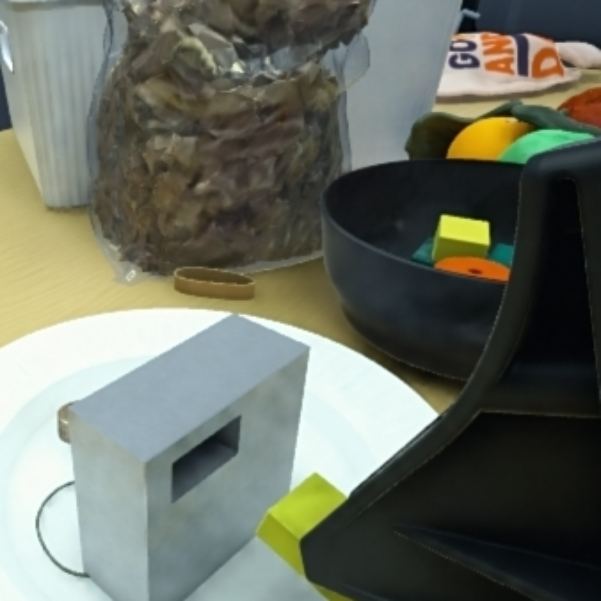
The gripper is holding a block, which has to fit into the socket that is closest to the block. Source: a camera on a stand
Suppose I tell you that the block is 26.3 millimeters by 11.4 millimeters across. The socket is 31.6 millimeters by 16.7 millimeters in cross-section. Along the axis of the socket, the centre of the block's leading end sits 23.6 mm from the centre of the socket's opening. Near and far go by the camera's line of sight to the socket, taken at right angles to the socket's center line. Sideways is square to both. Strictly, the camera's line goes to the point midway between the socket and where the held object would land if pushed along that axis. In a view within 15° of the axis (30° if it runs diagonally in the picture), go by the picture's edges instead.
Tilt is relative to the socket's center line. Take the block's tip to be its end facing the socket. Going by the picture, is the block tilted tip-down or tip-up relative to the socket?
tip-up
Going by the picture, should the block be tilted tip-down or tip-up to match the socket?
tip-down
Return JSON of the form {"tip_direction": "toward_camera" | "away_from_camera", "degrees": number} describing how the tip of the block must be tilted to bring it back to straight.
{"tip_direction": "away_from_camera", "degrees": 11.4}
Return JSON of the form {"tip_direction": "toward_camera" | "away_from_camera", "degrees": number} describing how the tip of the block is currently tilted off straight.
{"tip_direction": "toward_camera", "degrees": 11.4}
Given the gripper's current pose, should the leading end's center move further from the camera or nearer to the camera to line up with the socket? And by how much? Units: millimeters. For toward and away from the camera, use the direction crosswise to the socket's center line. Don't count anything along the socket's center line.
nearer, 10 mm
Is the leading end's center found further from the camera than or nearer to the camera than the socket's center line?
further
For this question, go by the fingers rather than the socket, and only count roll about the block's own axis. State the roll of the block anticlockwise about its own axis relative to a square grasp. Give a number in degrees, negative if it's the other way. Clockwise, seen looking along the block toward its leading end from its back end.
+0.2
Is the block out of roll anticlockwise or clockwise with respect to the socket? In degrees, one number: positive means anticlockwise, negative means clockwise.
-7.5
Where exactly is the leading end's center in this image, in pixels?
(285, 501)
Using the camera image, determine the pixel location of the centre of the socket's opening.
(207, 458)
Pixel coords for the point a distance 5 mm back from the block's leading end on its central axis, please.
(299, 512)
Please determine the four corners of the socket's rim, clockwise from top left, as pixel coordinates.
(171, 463), (241, 413), (238, 453), (171, 504)
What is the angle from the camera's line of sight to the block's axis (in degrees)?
81.2°
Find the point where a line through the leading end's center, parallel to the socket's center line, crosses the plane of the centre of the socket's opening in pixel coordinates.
(223, 461)
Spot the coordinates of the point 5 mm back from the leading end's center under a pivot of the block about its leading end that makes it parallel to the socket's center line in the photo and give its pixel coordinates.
(299, 510)
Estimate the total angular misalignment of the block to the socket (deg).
14.3°
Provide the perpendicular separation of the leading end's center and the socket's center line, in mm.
10 mm
